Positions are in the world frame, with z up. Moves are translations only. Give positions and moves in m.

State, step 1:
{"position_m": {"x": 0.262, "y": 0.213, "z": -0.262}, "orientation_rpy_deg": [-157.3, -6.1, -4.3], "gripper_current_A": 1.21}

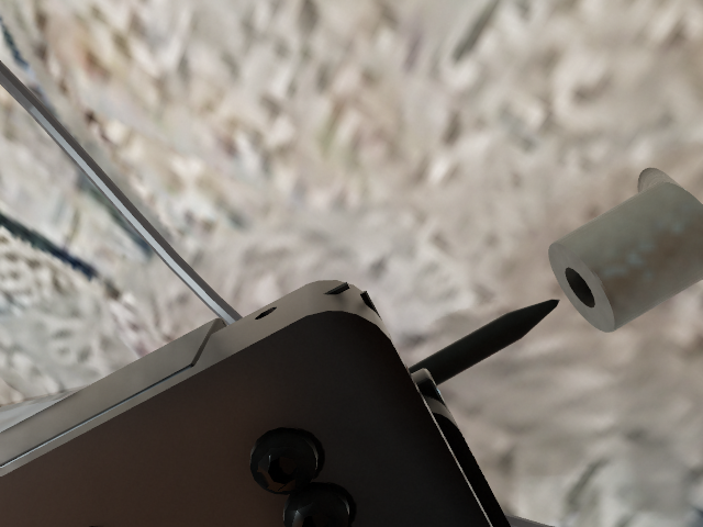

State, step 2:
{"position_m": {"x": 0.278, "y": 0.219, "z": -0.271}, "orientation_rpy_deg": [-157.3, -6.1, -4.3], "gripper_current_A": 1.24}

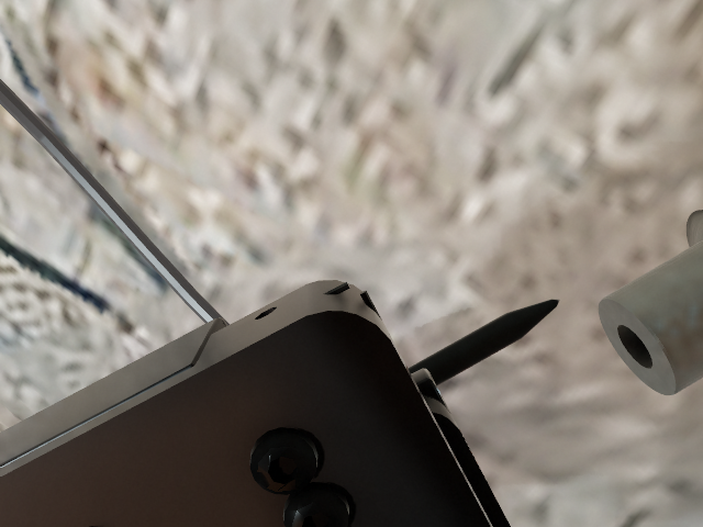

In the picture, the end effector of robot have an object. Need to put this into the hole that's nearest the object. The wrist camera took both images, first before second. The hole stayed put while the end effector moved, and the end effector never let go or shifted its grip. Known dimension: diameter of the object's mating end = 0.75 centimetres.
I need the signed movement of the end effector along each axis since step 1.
{"x": 0.016, "y": 0.006, "z": -0.009}

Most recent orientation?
[-157.3, -6.1, -4.3]

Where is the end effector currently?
{"x": 0.278, "y": 0.219, "z": -0.271}
